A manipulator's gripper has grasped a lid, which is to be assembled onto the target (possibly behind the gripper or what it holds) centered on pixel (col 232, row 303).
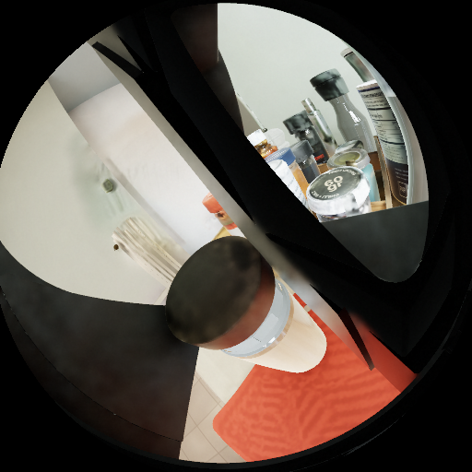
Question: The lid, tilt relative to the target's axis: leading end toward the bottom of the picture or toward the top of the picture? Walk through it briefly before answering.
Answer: Leading end at x=222, y=295
10 mm back along its center line: x=207, y=285
If it were straight, that would be at x=207, y=283
The difference has a component of 1.3 px toward the bottom of the picture
At about 2.37 px/mm, that's 1.3 / 2.37 = 0.5 mm
Its rear end leans asin(0.5 / 10) = 3° that way, so its leading end points toward the top of the picture
So: Up

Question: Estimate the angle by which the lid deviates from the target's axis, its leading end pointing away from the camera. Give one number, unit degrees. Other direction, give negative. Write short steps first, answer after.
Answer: If it were straight, the lid would be seen about 54° from end-on
It's seen about 46° from end-on
Its rear end leans 54 - 46 = 8° nearer to the camera, so its leading end points further from the camera
So: 8

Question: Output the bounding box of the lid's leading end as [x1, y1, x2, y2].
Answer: [183, 249, 275, 350]

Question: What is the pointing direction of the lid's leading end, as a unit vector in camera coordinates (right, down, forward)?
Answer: [0.55, 0.63, 0.56]

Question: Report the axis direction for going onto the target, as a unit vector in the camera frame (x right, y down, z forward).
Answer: [0.59, 0.68, 0.42]

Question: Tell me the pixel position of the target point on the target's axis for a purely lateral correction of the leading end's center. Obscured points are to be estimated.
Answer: x=222, y=295

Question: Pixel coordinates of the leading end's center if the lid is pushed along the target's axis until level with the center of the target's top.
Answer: x=232, y=302
